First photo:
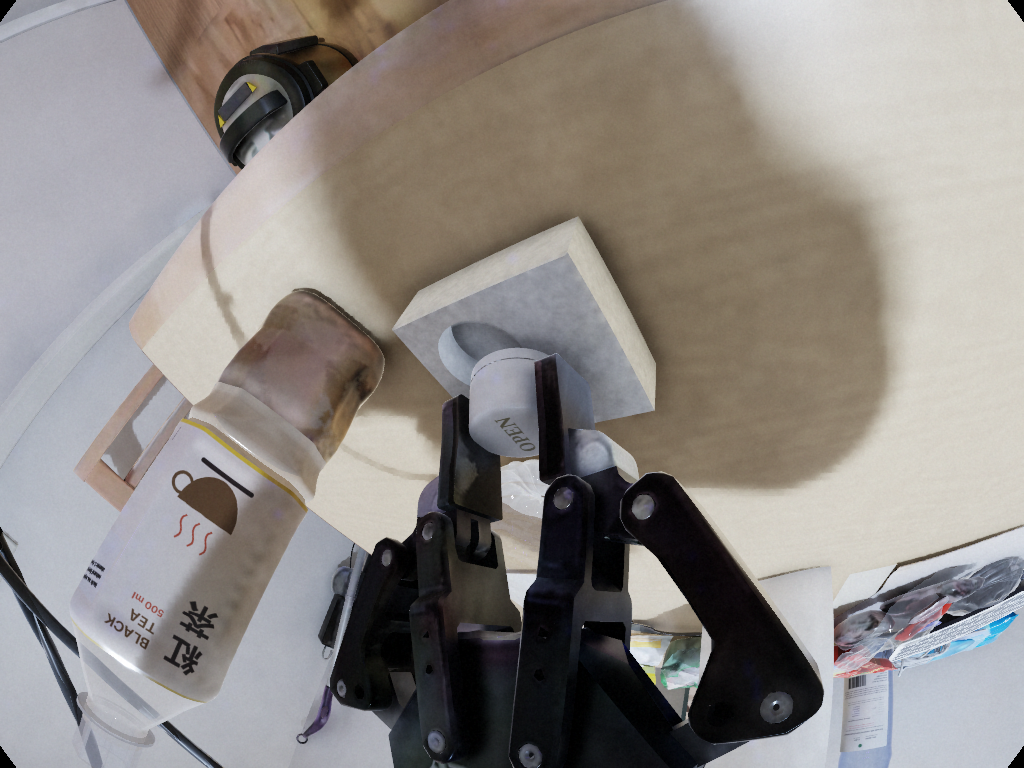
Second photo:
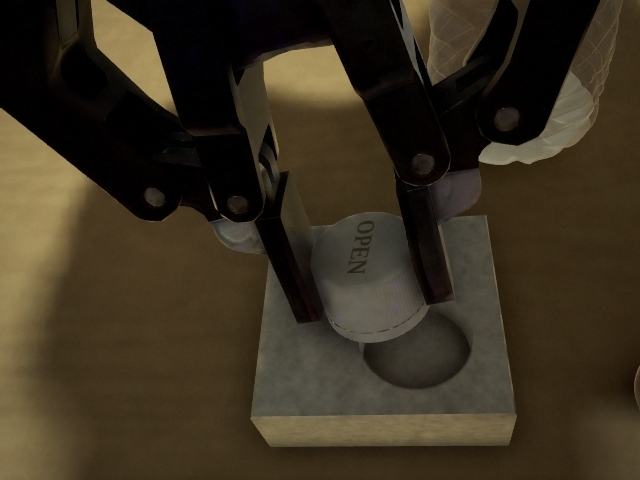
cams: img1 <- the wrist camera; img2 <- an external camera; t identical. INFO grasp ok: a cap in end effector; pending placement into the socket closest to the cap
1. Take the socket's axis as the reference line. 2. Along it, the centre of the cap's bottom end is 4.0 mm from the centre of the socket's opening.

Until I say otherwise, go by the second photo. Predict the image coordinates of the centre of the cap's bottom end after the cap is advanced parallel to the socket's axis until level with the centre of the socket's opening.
(379, 306)
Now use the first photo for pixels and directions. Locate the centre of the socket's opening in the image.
(482, 358)
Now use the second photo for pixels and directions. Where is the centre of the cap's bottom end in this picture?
(378, 299)
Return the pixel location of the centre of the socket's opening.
(414, 335)
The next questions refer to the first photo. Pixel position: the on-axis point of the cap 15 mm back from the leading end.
(517, 418)
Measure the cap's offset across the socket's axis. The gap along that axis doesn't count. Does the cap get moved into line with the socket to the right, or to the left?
left
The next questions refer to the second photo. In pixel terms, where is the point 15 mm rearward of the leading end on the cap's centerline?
(366, 263)
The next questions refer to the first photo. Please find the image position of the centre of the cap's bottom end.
(518, 380)
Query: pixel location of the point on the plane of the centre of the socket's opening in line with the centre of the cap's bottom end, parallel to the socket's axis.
(521, 371)
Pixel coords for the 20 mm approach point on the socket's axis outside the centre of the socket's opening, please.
(463, 402)
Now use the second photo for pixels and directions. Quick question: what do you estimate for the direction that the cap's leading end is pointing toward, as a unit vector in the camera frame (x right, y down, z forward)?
[0.28, 0.72, 0.63]
